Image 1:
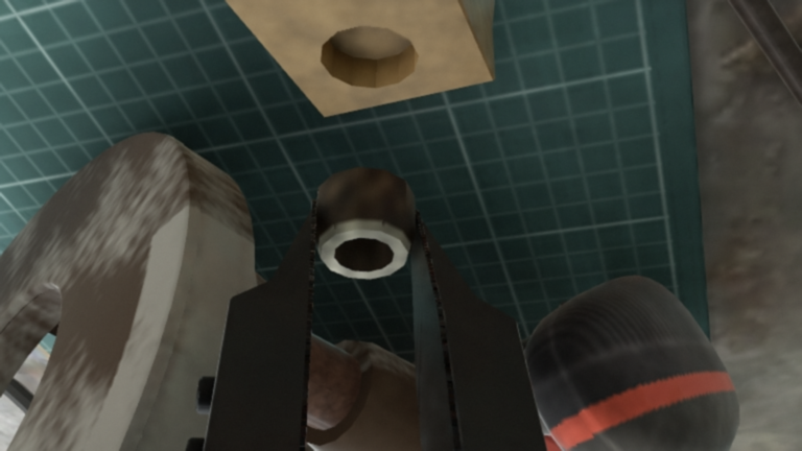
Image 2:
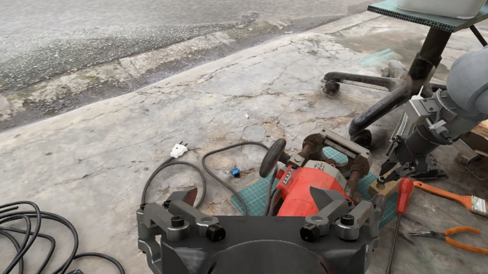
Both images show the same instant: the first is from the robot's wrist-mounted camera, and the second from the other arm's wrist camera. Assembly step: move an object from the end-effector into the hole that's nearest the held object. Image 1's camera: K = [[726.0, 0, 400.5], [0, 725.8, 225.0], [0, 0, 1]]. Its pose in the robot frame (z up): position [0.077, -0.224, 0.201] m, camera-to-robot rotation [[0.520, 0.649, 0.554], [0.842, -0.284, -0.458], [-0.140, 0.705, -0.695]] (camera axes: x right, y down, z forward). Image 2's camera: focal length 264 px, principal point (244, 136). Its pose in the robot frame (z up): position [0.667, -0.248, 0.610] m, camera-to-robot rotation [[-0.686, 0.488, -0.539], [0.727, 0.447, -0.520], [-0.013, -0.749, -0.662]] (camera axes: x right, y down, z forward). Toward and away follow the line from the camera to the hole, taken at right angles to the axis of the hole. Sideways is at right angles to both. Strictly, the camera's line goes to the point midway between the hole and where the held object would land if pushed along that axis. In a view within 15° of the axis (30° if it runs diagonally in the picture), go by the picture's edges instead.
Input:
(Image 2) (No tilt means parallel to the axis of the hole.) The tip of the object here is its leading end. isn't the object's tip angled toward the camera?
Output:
yes
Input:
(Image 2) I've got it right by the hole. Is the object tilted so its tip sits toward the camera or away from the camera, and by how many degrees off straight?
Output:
Tip toward the camera, 7°
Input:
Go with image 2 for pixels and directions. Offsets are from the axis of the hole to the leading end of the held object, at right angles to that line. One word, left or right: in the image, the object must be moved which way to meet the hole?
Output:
right
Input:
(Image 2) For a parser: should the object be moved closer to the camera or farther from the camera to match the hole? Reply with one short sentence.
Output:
It should be moved farther from the camera.
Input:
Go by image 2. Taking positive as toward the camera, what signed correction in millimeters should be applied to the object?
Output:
-1.9 mm
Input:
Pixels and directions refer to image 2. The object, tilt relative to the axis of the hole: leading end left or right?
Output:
Left
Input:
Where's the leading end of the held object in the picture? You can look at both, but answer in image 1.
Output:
(365, 199)
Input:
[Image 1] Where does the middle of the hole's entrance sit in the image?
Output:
(369, 58)
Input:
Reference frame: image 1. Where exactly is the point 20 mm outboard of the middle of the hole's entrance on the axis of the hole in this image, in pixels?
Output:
(366, 141)
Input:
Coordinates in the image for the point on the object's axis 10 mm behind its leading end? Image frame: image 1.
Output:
(364, 241)
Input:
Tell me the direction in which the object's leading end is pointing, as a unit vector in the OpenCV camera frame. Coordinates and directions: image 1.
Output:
[-0.01, -0.80, 0.60]
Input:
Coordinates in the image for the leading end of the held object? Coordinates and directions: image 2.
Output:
(380, 181)
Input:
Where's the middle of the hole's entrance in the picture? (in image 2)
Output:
(380, 186)
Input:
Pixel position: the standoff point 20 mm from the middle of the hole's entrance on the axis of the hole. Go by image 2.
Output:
(381, 182)
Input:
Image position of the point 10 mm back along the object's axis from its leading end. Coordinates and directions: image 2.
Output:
(381, 179)
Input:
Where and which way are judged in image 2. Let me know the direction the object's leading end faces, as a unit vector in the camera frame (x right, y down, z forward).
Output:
[0.10, 0.62, 0.78]
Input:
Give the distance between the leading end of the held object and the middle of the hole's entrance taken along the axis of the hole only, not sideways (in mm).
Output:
31.2
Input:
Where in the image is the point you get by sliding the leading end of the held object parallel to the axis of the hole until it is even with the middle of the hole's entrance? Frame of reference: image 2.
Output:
(379, 186)
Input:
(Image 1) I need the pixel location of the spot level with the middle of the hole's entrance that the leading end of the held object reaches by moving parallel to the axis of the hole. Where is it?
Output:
(369, 67)
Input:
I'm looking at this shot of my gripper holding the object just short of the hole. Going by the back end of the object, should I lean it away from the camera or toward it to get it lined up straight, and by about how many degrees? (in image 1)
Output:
Away from the camera, 12°
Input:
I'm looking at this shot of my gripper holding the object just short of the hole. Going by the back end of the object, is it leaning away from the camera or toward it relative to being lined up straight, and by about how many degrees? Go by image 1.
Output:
Toward the camera, 12°
